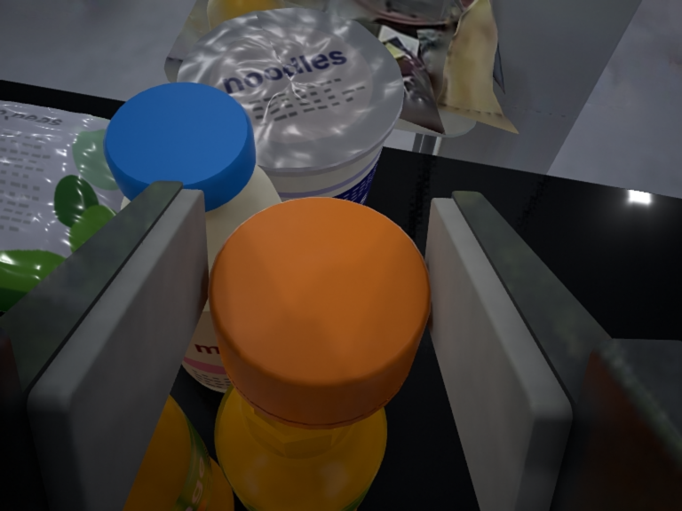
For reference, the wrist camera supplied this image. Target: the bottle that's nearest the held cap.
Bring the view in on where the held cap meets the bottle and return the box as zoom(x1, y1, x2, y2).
zoom(170, 191, 490, 511)
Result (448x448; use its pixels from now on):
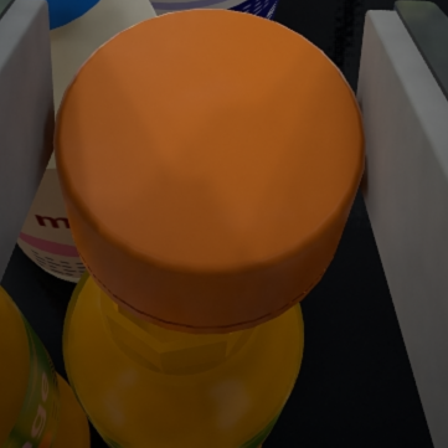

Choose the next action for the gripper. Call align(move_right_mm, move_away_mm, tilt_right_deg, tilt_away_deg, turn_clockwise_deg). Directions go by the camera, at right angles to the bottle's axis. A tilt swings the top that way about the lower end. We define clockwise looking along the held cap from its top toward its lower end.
align(-3.9, 3.7, -1, -3, 0)

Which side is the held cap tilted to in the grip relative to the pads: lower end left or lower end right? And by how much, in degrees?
1° left

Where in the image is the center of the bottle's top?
(180, 267)

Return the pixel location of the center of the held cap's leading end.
(207, 200)

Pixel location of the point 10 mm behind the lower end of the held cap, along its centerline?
(209, 160)

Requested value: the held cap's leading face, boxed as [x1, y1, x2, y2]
[71, 88, 341, 335]

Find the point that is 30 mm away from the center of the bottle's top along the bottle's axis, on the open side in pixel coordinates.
(176, 192)

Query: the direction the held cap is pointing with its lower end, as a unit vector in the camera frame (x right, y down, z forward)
[-0.06, 0.56, 0.83]

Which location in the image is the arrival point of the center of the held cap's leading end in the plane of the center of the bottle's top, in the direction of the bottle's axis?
(205, 290)

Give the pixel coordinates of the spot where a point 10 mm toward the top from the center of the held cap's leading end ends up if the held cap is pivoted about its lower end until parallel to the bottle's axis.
(208, 164)
